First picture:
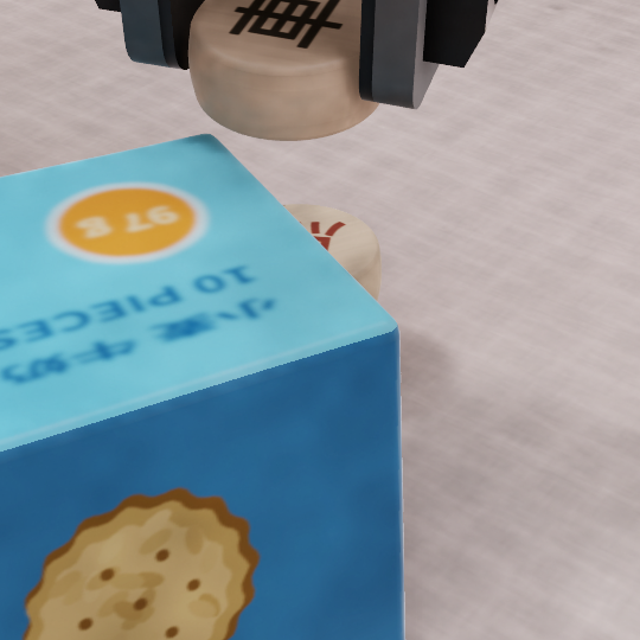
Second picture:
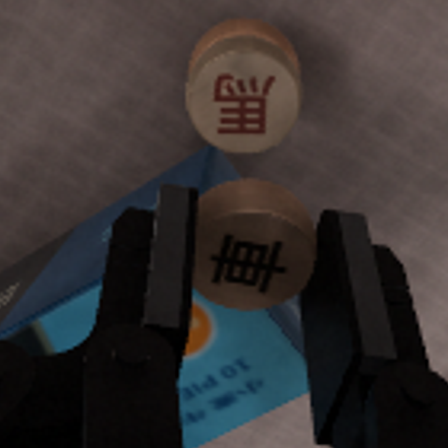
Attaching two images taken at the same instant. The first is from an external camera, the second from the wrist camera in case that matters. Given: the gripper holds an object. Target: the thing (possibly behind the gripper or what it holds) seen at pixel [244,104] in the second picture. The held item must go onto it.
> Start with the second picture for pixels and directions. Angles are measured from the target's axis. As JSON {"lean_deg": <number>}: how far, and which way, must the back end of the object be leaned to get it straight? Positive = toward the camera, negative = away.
{"lean_deg": 7}
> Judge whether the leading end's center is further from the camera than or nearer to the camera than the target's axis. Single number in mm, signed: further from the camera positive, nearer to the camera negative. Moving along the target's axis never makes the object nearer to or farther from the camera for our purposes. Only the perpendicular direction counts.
12.9
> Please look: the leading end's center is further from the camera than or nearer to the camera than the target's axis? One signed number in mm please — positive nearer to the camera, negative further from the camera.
-12.9
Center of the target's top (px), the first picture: [298, 241]
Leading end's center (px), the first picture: [289, 91]
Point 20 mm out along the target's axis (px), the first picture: [299, 119]
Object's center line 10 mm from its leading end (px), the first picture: [288, 21]
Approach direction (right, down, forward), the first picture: [-0.01, 0.80, 0.59]
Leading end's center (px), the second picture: [247, 228]
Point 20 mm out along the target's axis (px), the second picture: [245, 145]
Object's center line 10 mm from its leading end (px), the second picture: [248, 262]
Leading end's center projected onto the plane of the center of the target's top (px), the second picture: [245, 158]
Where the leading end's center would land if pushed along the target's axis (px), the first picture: [289, 288]
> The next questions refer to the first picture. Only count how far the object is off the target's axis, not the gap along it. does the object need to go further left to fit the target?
no
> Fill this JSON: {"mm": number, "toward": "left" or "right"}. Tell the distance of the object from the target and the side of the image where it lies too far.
{"mm": 1.3, "toward": "left"}
